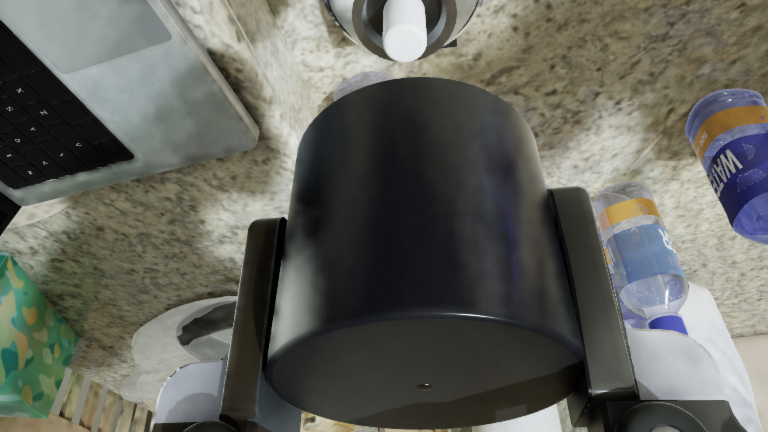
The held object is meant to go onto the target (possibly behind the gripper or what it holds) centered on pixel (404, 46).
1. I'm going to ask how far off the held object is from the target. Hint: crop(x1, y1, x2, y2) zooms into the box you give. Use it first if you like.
crop(240, 20, 650, 430)
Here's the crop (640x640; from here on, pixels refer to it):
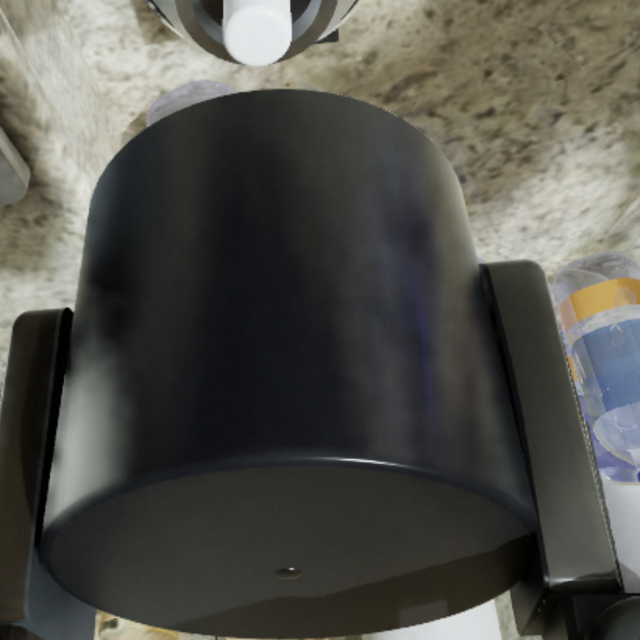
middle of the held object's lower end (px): (274, 238)
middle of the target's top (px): (256, 40)
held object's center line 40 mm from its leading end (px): (284, 511)
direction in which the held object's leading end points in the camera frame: [0.01, -0.80, 0.60]
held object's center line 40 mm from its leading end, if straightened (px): (282, 507)
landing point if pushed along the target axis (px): (268, 46)

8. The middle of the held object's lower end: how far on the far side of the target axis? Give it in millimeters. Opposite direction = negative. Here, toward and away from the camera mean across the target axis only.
1.3

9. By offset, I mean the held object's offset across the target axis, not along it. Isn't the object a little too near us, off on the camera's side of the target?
No

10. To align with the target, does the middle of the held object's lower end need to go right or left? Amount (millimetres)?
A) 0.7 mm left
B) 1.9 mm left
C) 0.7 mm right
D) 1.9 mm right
B

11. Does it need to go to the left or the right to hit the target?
left

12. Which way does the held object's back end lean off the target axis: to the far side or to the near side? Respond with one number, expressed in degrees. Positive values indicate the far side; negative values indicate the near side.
1

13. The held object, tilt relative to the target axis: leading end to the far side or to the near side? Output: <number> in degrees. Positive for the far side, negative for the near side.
-1
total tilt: 1°
